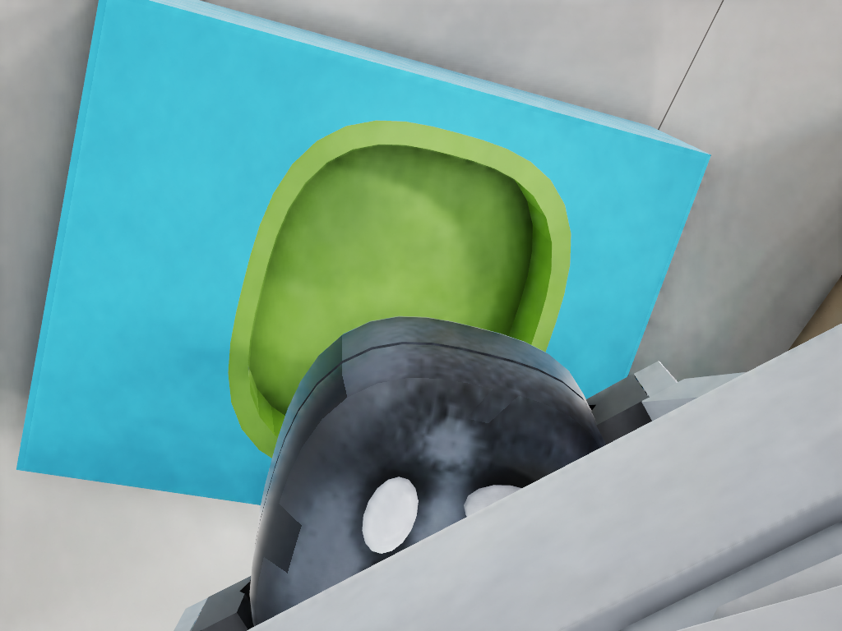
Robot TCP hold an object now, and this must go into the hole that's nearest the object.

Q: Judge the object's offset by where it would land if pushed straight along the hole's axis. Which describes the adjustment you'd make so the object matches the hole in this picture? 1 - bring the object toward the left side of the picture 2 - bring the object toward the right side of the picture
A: 2

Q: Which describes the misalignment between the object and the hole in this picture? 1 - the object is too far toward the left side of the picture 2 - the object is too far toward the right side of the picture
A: 1

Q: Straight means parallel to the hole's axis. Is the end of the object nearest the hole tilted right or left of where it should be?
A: right

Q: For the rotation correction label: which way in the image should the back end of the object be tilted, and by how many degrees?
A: Right, 6°

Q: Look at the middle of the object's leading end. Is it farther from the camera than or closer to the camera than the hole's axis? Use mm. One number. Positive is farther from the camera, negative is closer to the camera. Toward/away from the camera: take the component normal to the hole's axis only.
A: +19.3

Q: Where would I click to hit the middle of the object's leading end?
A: (420, 484)

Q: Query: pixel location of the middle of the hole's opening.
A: (401, 318)

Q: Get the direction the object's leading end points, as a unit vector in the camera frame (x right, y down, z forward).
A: [-0.08, -0.37, 0.93]

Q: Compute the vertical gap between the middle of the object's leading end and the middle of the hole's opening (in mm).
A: 29.0

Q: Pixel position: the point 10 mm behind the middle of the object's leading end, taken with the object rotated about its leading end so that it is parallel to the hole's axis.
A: (431, 514)

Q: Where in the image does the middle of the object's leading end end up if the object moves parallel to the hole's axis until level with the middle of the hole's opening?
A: (394, 412)

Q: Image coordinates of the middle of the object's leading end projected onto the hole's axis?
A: (429, 378)
